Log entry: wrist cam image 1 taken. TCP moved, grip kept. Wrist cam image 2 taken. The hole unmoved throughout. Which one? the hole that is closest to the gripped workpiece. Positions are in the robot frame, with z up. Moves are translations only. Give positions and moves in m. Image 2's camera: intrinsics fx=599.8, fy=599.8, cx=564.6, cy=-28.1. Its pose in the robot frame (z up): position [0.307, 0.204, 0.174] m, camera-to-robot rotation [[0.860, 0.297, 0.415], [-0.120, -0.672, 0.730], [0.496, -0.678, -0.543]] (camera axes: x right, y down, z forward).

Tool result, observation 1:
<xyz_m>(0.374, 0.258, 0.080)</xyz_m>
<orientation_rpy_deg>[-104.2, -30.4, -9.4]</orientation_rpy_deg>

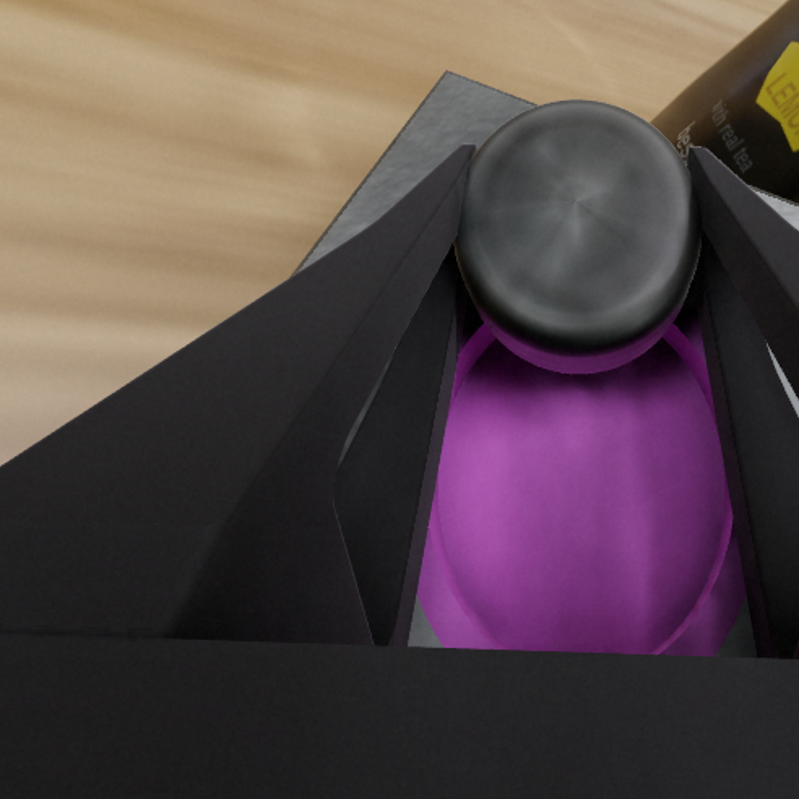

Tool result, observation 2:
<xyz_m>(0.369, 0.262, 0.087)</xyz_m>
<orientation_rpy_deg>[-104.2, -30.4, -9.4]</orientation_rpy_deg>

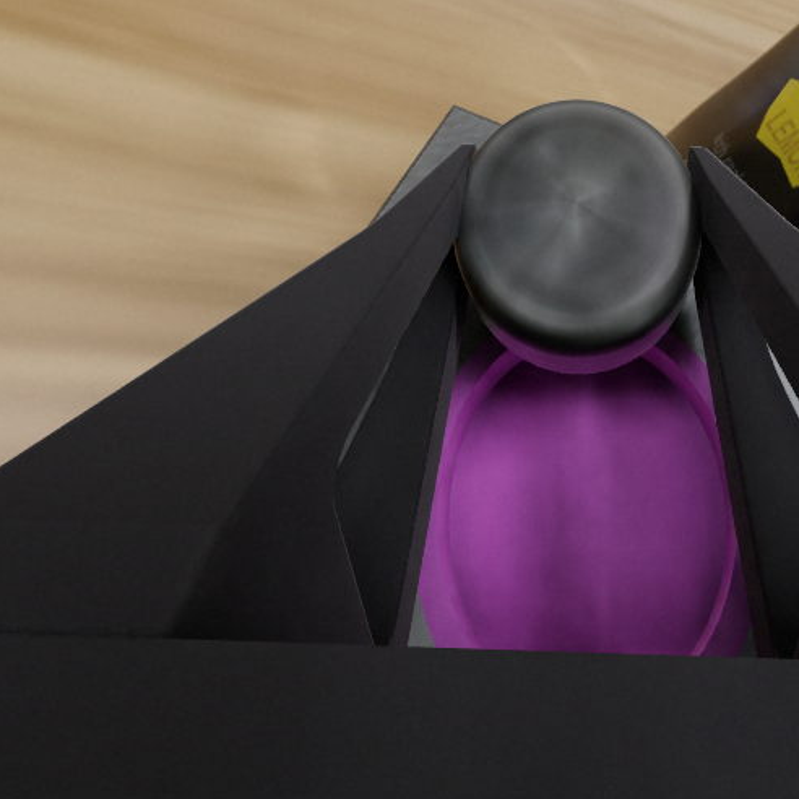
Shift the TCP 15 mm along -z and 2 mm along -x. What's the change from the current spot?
(-0.002, 0.000, -0.015)

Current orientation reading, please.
[-104.2, -30.4, -9.4]
